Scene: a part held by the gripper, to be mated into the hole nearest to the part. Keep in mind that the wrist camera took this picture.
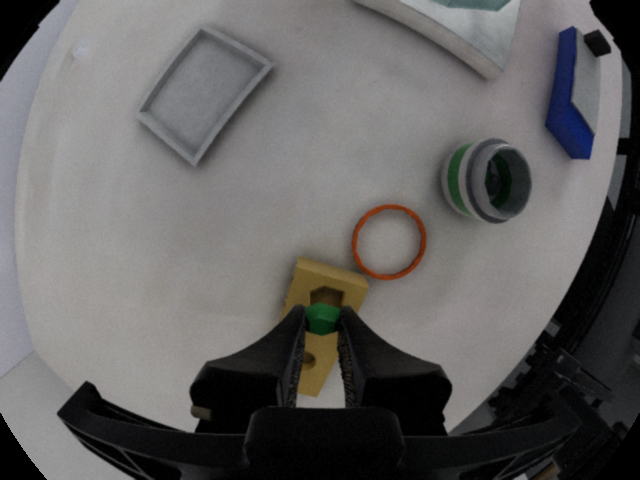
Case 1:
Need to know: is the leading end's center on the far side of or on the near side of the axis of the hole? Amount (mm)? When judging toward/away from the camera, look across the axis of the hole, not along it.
near side, 5.8 mm

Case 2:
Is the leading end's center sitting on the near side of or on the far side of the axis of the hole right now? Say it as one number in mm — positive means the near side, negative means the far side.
+5.8

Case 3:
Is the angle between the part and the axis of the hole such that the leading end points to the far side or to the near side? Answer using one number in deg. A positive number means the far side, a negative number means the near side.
+1

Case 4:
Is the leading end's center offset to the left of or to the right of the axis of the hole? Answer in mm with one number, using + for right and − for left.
-2.7

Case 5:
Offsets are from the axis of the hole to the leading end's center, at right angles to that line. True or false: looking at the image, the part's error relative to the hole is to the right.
False

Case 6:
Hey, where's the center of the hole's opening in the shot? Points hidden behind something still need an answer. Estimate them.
(326, 301)

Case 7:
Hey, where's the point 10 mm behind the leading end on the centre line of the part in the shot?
(321, 324)

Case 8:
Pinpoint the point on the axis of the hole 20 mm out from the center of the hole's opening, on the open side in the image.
(326, 318)

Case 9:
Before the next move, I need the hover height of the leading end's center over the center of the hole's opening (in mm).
25.2 mm

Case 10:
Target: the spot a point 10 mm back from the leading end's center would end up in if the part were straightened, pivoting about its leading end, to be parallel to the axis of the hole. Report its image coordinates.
(321, 324)

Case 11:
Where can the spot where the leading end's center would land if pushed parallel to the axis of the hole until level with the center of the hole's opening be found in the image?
(321, 292)

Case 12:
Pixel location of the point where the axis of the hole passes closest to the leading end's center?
(326, 323)
